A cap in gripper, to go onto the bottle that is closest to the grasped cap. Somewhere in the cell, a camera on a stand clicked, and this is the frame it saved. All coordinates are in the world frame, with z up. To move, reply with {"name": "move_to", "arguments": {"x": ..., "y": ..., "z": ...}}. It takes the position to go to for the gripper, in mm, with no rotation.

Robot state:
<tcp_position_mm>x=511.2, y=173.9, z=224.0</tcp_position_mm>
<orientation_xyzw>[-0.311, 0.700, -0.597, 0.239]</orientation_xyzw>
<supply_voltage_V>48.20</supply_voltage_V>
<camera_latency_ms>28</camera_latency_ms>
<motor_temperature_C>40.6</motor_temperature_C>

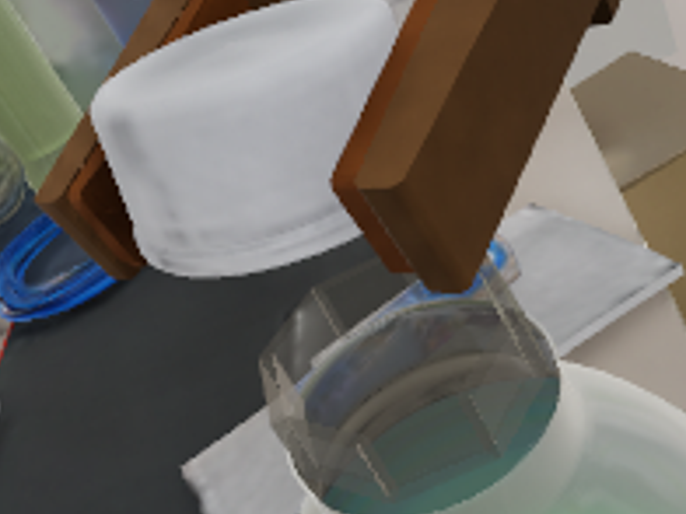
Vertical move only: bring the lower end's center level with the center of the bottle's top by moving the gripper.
{"name": "move_to", "arguments": {"x": 511.2, "y": 173.9, "z": 215.4}}
